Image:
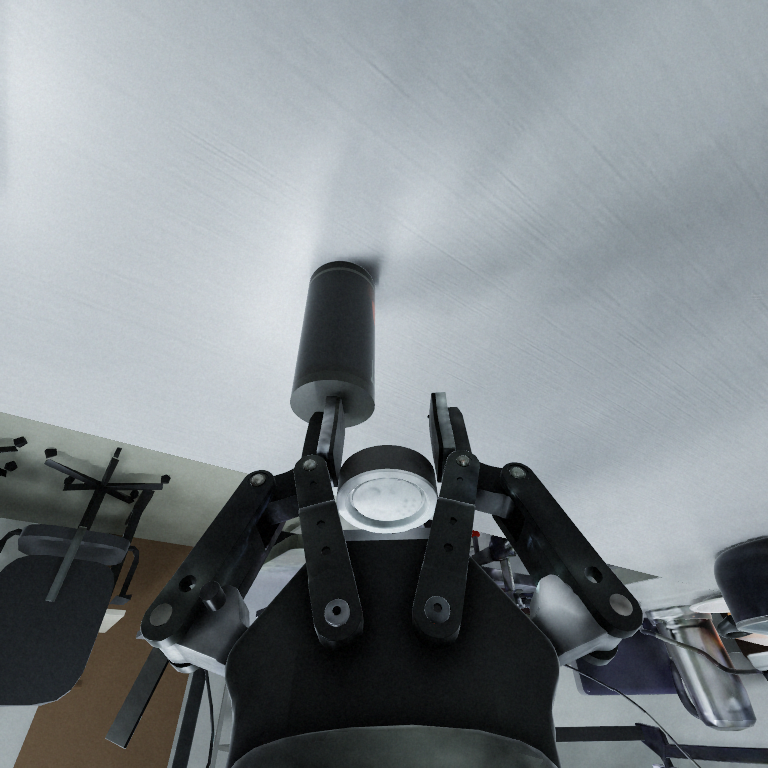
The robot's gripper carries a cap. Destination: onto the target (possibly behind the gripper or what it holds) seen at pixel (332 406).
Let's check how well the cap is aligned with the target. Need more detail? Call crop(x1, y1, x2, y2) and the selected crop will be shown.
crop(270, 320, 560, 610)
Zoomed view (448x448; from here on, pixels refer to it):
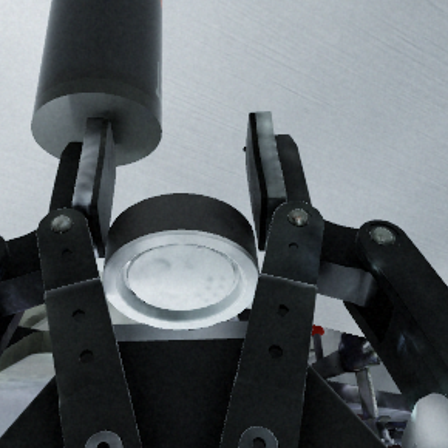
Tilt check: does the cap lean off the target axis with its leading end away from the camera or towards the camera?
Away
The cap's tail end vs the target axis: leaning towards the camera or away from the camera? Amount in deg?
Towards, 14.3 degrees
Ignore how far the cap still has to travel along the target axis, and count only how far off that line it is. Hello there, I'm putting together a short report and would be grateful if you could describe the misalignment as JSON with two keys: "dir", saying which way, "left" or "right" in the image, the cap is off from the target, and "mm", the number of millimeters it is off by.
{"dir": "right", "mm": 25.3}
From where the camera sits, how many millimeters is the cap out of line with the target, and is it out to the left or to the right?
25.3 mm, to the right
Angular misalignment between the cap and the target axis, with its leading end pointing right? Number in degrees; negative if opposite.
+1.4
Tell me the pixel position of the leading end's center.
(180, 245)
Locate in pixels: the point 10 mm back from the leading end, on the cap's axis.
(181, 275)
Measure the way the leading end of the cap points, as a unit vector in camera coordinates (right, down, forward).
[0.00, -0.60, 0.80]
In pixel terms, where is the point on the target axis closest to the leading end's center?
(87, 245)
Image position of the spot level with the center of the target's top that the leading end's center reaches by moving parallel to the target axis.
(178, 132)
